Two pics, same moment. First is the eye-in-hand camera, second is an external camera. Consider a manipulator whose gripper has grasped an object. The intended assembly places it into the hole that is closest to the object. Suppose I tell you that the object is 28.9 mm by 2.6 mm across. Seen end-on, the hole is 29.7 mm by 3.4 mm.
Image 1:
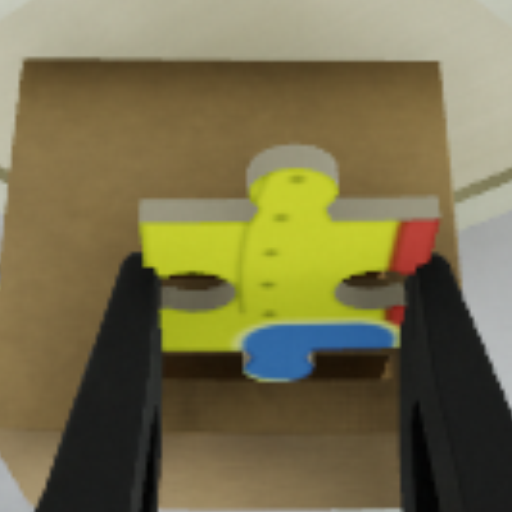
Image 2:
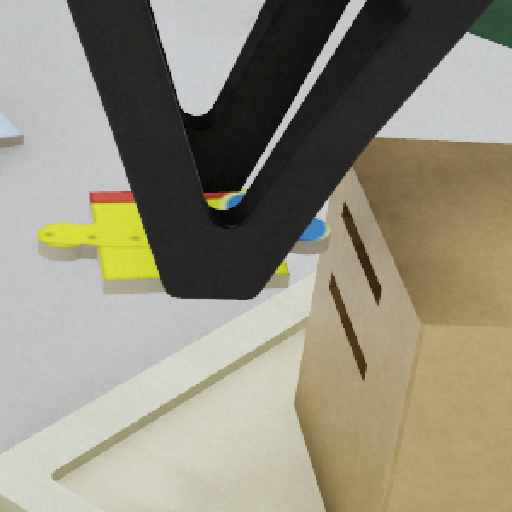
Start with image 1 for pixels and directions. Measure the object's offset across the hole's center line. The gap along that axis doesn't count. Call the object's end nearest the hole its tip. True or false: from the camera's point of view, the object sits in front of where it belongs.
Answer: True

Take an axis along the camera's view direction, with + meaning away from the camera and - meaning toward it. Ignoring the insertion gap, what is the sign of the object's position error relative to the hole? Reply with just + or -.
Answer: -

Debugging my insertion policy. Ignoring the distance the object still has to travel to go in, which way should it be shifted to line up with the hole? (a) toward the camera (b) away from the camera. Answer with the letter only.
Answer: b

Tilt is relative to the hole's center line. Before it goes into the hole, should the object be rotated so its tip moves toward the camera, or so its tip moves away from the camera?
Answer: It should be rotated so its tip moves away from the camera.

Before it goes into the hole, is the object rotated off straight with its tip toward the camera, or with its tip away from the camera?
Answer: It's rotated with its tip toward the camera.
